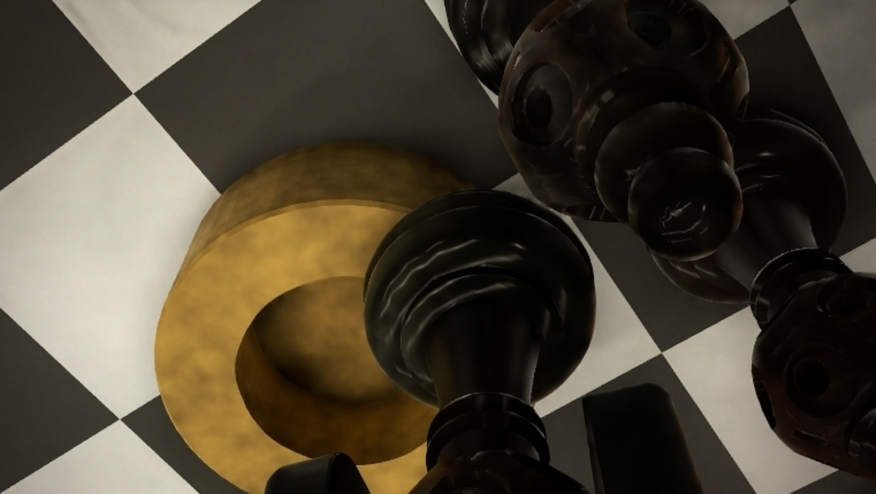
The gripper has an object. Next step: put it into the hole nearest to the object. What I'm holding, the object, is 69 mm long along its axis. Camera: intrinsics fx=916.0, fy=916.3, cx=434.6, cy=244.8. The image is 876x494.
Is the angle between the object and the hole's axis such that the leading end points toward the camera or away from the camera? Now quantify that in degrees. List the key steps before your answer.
If it were straight, the object would be seen about 31° from end-on
It's seen about 35° from end-on
Its back end leans 35 - 31 = 4° away from the camera, so its leading end points toward the camera
So: toward, 4°
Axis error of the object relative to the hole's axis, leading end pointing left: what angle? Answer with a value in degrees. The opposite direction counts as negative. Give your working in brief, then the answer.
Leading end at (479, 287)
30 mm back along its center line: (492, 465)
If it were straight, that would be at (502, 448)
The difference has a component of 9.4 px left
At about 10.4 px/mm, that's 9.4 / 10.4 = 0.9 mm
Its back end leans asin(0.9 / 30) = 2° that way, so its leading end points right
So: -2
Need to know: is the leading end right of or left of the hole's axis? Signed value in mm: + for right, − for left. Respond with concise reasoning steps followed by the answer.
Leading end at (479, 287), hole at (349, 376)
Gap along the axis ≈ 2.1 mm
Pushed straight in, it lands at (478, 279)
Its miss has a component of 129.8 px right
Scale that way ≈ 7.7 px/mm
Offset = 129.8 / 7.7 = 16.9 mm
So: 16.9
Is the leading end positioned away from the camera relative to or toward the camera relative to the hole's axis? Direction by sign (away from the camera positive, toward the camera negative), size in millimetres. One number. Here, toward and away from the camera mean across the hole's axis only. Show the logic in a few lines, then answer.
Leading end at (479, 287), hole at (349, 376)
Gap along the axis ≈ 2.1 mm
Pushed straight in, it lands at (478, 279)
Its miss has a component of 94.9 px toward the camera
Scale that way ≈ 6.48 px/mm
Offset = 94.9 / 6.48 = 14.6 mm
So: -14.6
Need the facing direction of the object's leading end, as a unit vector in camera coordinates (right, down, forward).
[0.00, -0.53, 0.85]
